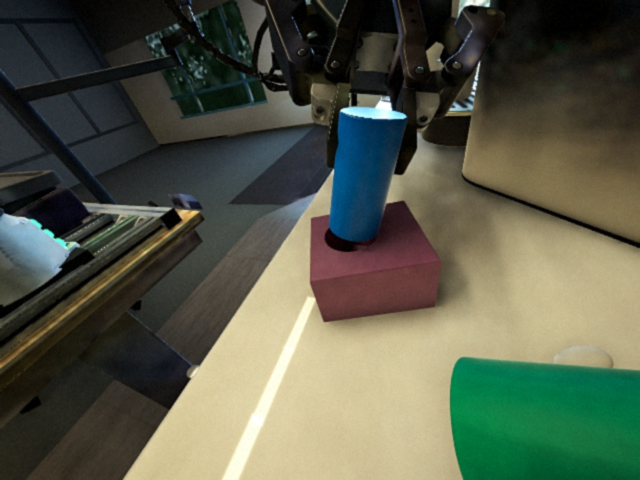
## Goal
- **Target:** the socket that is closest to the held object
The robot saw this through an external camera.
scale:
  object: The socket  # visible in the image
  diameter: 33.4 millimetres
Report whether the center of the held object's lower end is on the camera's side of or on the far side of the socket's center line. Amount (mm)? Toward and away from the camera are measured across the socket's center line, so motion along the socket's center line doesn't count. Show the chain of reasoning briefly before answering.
Bottom at [353, 226], socket at [350, 233]
Gap along the axis ≈ 6.2 mm
Pushed straight in, it lands at [354, 234]
Its miss has a component of 2.1 px towards the camera
Scale that way ≈ 1.0 px/mm
Offset = 2.1 / 1.0 = 2.1 mm
Final answer: camera's side, 2.1 mm
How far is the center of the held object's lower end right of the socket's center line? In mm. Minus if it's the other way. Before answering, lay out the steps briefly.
Bottom at [353, 226], socket at [350, 233]
Gap along the axis ≈ 6.2 mm
Pushed straight in, it lands at [354, 234]
Its miss has a component of 3.7 px right
Scale that way ≈ 1.64 px/mm
Offset = 3.7 / 1.64 = 2.3 mm
Final answer: 2.3
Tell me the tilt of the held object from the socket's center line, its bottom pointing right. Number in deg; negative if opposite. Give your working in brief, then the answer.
Bottom at [353, 226]
50 mm back along its center line: [368, 138]
If it were straight, that would be at [340, 141]
The difference has a component of 28.5 px right
At about 2.2 px/mm, that's 28.5 / 2.2 = 13.0 mm
Its rear end leans asin(13.0 / 50) = 15° that way, so its bottom points left
Final answer: -15
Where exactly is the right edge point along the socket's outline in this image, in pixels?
[378, 229]
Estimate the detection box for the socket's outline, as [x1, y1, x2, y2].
[324, 217, 378, 251]
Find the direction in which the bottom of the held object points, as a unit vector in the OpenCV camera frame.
[-0.06, 0.79, 0.61]
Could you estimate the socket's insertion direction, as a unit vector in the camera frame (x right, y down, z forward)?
[0.21, 0.76, 0.61]
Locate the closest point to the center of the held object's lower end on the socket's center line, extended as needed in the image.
[349, 225]
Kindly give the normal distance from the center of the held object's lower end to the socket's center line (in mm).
3.1 mm
